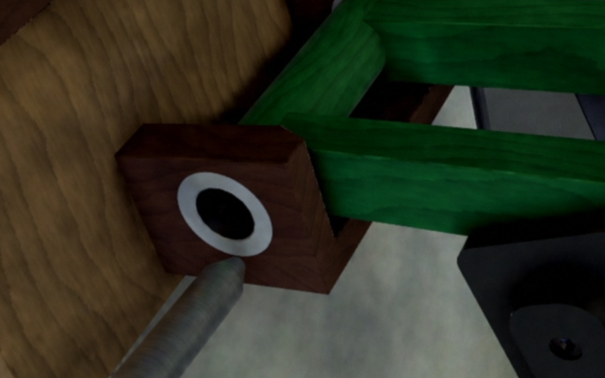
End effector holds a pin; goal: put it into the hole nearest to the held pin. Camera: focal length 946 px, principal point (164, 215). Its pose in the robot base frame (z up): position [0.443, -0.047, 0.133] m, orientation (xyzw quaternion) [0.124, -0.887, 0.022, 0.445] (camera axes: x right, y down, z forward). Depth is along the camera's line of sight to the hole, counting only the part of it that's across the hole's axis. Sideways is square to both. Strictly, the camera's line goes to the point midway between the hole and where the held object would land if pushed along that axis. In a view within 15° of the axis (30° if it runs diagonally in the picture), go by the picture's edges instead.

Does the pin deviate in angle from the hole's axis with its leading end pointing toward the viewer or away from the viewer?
Away

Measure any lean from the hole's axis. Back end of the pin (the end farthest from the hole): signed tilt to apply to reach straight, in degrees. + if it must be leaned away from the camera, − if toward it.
16°

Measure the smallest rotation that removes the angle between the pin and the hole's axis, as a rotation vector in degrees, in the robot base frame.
[-7, 6, 13]

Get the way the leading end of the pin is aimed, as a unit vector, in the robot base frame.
[-0.76, -0.63, -0.15]

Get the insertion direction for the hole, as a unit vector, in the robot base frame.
[-0.61, -0.80, 0.01]

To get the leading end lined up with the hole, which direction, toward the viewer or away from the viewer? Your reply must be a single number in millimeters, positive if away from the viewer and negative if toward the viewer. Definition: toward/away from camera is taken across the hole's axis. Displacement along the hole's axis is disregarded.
-6.4

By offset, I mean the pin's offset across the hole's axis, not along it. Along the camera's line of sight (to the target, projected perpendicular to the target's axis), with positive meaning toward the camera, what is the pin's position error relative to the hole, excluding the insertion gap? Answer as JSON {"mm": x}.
{"mm": -6.4}

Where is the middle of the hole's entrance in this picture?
(224, 214)

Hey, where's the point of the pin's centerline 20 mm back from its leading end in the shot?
(194, 316)

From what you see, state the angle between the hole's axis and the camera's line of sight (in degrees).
52

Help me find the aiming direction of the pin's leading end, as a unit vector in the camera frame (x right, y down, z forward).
[0.45, -0.44, 0.78]

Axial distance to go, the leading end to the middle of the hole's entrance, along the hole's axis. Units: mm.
3.2 mm

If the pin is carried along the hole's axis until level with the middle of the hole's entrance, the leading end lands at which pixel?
(244, 253)

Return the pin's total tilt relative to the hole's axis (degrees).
16

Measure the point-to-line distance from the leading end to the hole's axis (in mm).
10.1
